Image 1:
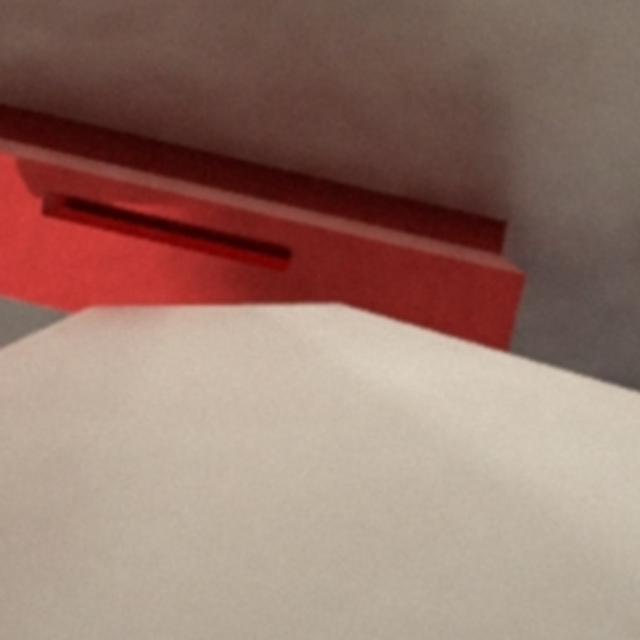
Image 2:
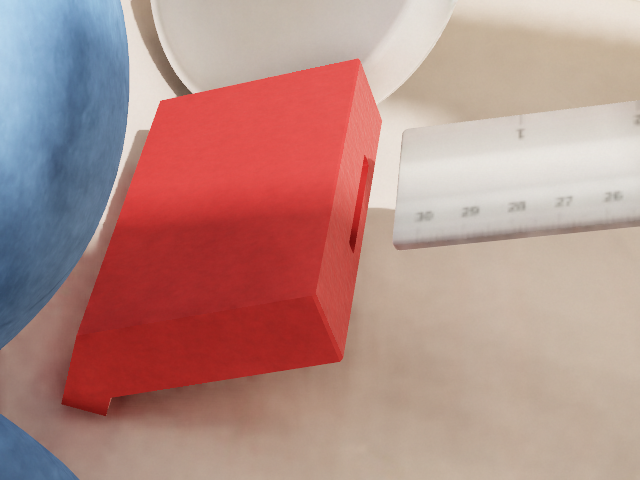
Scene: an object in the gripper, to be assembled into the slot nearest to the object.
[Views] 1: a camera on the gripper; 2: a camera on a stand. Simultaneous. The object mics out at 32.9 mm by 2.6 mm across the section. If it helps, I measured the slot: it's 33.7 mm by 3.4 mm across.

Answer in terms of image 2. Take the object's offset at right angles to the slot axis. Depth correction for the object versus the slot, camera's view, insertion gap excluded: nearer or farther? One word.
farther
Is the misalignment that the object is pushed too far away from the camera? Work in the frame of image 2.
No
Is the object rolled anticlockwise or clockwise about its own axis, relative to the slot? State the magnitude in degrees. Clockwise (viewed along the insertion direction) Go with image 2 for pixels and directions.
Anticlockwise, 14 deg
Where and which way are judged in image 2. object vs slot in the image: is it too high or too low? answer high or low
high
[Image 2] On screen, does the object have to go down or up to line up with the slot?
Down
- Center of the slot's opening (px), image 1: [165, 231]
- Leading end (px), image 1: [215, 315]
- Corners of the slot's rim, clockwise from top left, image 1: [44, 189], [293, 248], [287, 273], [39, 214]
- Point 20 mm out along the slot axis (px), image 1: [156, 237]
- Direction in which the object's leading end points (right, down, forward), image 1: [0.01, 0.00, 1.00]
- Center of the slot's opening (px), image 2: [359, 202]
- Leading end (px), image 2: [397, 188]
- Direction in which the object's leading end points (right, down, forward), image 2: [-0.95, 0.10, 0.29]
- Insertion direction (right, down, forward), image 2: [-0.94, 0.17, 0.29]
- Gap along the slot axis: 12 mm
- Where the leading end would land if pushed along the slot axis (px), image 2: [343, 199]
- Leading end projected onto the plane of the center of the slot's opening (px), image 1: [219, 308]
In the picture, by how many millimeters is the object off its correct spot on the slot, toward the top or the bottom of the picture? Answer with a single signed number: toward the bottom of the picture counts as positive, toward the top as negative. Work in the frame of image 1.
+10 mm
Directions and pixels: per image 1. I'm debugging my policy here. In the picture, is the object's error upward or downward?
Downward
